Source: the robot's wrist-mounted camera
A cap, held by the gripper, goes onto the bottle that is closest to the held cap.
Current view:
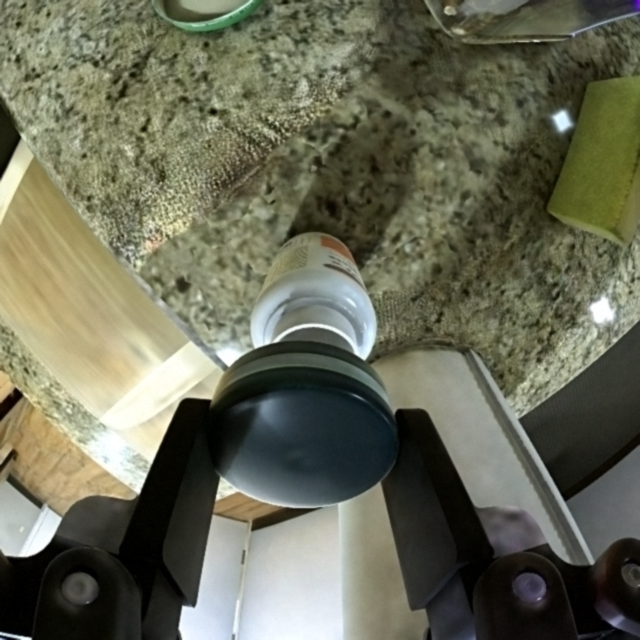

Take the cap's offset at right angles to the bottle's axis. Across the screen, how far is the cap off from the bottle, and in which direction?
2.8 mm to the left
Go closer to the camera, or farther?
Farther.
